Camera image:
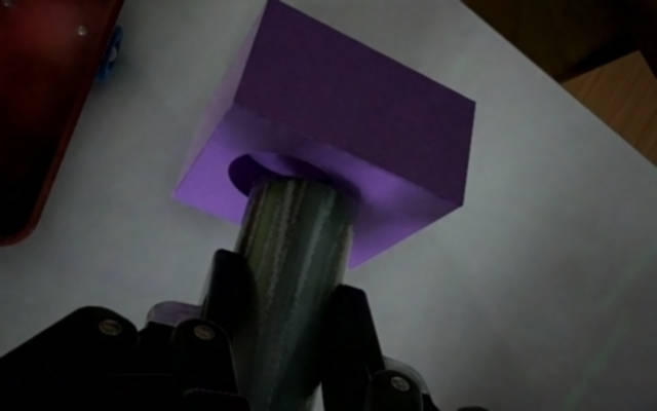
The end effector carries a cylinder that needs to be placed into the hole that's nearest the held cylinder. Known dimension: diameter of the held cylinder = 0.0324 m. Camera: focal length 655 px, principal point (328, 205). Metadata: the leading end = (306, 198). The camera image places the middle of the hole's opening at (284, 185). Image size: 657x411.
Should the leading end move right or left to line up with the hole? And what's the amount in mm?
left, 7.3 mm
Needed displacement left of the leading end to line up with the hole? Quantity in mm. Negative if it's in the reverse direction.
7.3
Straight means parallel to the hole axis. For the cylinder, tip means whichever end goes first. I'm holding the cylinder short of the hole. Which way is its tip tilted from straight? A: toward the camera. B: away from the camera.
A
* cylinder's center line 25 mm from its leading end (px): (285, 279)
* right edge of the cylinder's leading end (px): (359, 212)
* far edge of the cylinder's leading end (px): (300, 215)
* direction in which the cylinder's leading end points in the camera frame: [0.23, -0.91, 0.34]
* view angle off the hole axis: 61°
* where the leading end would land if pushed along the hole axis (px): (308, 190)
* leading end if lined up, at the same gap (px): (282, 193)
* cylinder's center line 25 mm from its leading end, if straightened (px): (286, 275)
